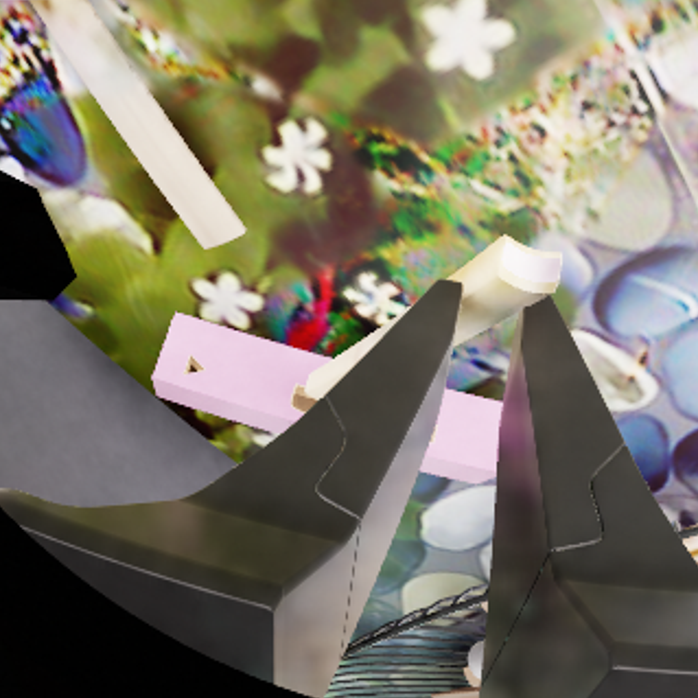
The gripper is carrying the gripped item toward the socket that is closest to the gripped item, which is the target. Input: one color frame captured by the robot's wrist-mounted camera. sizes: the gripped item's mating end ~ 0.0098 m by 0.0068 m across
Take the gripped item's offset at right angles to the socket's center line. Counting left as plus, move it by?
2.0 mm
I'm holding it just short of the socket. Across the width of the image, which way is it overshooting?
To the right.
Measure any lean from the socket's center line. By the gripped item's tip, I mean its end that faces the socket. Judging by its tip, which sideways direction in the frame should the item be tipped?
Right
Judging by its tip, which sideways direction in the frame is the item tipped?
Left
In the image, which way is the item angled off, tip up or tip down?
Tip up
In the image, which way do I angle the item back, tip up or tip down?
Tip down
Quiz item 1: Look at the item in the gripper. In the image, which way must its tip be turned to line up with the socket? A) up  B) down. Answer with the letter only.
B
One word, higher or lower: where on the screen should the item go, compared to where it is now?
lower
